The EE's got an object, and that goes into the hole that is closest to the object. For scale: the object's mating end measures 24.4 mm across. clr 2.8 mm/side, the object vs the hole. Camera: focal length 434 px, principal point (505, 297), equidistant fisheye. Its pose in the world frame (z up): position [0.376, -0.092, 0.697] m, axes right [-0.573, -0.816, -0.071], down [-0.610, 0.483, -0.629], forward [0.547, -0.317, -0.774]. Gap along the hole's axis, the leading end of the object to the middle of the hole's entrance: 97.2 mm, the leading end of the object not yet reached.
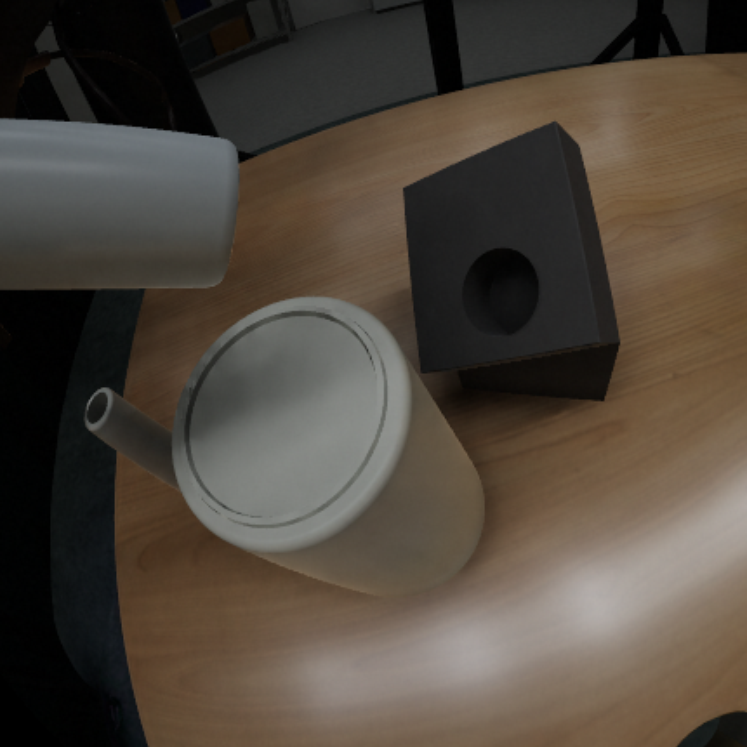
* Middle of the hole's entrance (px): (498, 291)
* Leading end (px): (222, 213)
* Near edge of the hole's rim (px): (537, 300)
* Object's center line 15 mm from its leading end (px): (137, 208)
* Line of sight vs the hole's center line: 32 deg
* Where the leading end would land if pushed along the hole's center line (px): (512, 281)
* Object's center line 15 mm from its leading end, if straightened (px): (140, 195)

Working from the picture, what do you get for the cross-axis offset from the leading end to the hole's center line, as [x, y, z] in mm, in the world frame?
[2.0, 4.7, -3.7]

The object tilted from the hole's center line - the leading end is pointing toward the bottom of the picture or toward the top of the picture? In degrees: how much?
8 deg up

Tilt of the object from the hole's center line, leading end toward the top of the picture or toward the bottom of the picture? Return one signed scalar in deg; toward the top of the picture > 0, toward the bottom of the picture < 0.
8

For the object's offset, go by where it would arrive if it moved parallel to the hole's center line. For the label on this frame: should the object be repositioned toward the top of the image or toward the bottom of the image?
Bottom

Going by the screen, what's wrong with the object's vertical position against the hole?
It's high

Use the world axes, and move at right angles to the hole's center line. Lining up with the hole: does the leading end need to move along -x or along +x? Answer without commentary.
+x

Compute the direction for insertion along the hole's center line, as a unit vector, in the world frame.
[0.13, -0.64, -0.76]

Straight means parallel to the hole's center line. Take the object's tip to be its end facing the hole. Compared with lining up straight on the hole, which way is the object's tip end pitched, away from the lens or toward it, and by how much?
Toward the lens, 8°

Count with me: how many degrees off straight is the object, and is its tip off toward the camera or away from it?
8 degrees, toward the camera.

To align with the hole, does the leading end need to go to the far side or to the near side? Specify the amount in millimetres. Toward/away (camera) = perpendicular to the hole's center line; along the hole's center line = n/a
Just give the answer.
5 mm to the far side

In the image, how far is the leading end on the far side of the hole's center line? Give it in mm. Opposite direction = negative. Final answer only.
-5
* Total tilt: 11 deg
